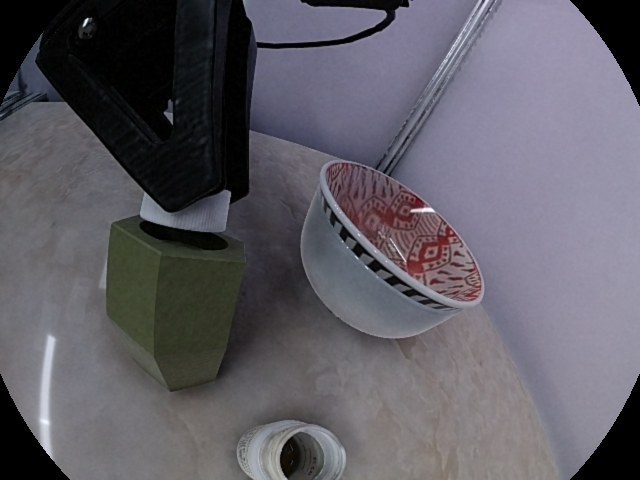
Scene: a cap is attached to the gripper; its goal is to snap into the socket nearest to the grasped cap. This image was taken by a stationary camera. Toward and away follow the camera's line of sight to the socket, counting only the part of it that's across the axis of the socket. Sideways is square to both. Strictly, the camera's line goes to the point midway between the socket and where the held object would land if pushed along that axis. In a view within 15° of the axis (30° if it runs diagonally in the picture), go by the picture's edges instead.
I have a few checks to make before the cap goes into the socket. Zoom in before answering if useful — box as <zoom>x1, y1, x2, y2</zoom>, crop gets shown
<zoom>70, 140, 250, 320</zoom>
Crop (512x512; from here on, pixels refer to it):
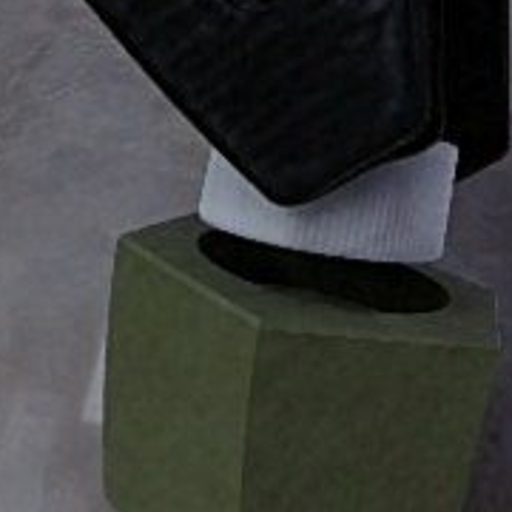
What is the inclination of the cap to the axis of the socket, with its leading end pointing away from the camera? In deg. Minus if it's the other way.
-3
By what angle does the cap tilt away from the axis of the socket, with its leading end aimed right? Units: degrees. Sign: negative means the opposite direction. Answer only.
4
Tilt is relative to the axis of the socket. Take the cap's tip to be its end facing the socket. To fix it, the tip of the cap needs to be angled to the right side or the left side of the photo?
It needs to be angled to the left side.
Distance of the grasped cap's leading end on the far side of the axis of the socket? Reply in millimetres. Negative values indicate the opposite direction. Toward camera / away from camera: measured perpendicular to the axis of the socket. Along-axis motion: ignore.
-1.9
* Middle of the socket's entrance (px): (325,265)
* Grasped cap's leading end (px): (320,233)
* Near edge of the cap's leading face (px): (313,253)
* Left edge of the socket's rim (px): (200,235)
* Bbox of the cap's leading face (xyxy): [198, 208, 441, 263]
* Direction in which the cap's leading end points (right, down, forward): [-0.23, 0.97, 0.09]
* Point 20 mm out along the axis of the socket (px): (375,79)
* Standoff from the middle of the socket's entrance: 3.6 mm
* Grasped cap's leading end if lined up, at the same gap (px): (332,233)
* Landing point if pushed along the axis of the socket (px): (312,267)
